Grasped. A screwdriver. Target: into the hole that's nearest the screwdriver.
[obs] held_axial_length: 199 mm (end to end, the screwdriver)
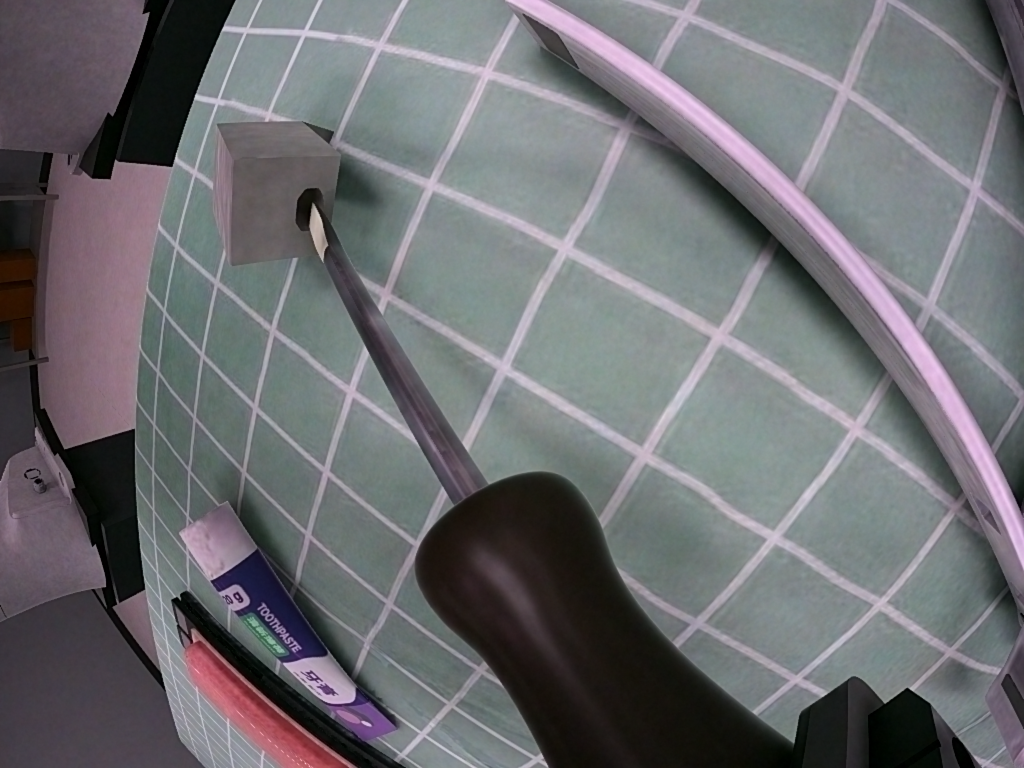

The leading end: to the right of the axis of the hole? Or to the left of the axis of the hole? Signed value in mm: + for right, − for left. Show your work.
Leading end at (312, 214), hole at (309, 209)
Gap along the axis ≈ 2.9 mm
Pushed straight in, it lands at (309, 210)
Its miss has a component of 0.6 px left
Scale that way ≈ 3.5 px/mm
Offset = 0.6 / 3.5 = 0.2 mm
=> -0.2
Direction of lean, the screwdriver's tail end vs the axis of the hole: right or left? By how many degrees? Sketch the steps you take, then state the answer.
Leading end at (312, 214)
50 mm back along its center line: (362, 310)
If it were straight, that would be at (384, 310)
The difference has a component of 20.8 px left
At about 4.92 px/mm, that's 20.8 / 4.92 = 4.2 mm
Its tail end leans asin(4.2 / 50) = 5° that way, so its leading end points right
=> 5 degrees left
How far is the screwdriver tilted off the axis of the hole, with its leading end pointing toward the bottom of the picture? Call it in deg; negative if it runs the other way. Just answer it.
+3
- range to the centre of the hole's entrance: 14.1 cm
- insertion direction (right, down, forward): [-0.59, -0.64, 0.50]
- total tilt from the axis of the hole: 6 degrees
